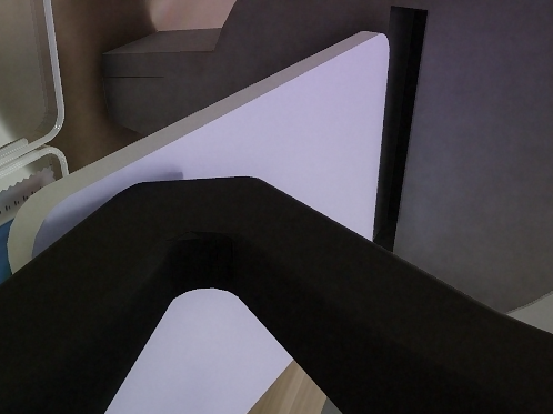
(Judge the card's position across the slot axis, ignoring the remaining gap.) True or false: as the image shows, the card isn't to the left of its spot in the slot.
False
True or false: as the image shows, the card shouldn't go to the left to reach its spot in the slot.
True
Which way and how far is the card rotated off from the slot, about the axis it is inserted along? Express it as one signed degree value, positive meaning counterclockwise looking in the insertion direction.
+2°
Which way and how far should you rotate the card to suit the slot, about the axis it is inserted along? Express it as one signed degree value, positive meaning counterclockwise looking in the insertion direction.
-2°
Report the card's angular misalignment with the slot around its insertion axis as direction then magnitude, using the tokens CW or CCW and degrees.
CCW 2
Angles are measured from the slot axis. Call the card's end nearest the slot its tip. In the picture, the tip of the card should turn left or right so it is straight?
left
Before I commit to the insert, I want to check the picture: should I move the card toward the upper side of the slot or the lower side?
Move it toward the upper side in the picture.
